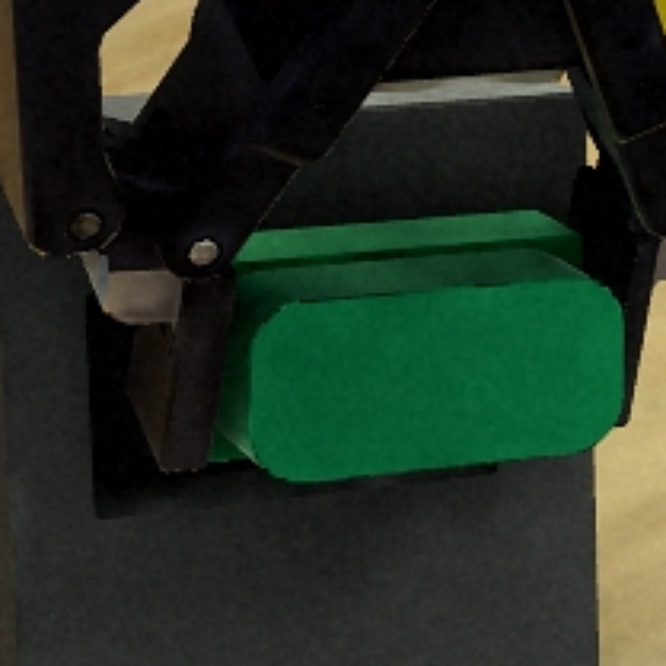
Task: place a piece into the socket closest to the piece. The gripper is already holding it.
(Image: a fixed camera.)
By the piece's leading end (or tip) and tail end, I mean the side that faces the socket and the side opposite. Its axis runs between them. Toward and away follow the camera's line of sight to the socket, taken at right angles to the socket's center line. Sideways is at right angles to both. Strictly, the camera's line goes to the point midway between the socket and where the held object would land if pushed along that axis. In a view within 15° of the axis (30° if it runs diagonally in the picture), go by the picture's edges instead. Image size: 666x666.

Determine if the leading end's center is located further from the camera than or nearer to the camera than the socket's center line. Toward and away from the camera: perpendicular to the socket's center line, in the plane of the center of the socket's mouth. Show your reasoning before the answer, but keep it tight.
Leading end at [355, 319], socket at [297, 386]
Gap along the axis ≈ 4.1 mm
Pushed straight in, it lands at [346, 315]
Its miss has a component of 13.4 px further from the camera
Scale that way ≈ 5.86 px/mm
Offset = 13.4 / 5.86 = 2.3 mm
=> Further
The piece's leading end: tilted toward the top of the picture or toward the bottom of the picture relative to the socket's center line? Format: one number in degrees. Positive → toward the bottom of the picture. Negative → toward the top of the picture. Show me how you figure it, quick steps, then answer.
Leading end at [355, 319]
30 mm back along its center line: [420, 364]
If it were straight, that would be at [422, 349]
The difference has a component of 15.0 px toward the bottom of the picture
At about 6.59 px/mm, that's 15.0 / 6.59 = 2.3 mm
Its tail end leans asin(2.3 / 30) = 4° that way, so its leading end points toward the top of the picture
=> -4
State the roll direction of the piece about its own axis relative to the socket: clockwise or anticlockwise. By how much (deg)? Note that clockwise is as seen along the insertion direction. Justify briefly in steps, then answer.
Across its leading end, its midline runs from [354, 223] to [355, 413]
Matched to the socket, that would run from [354, 223] to [355, 413]
So it's rolled about 0°
=> 0°
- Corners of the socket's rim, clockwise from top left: [84, 293], [492, 257], [498, 473], [94, 520]
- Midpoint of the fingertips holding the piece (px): [374, 431]
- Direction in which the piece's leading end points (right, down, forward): [-0.44, -0.22, 0.87]
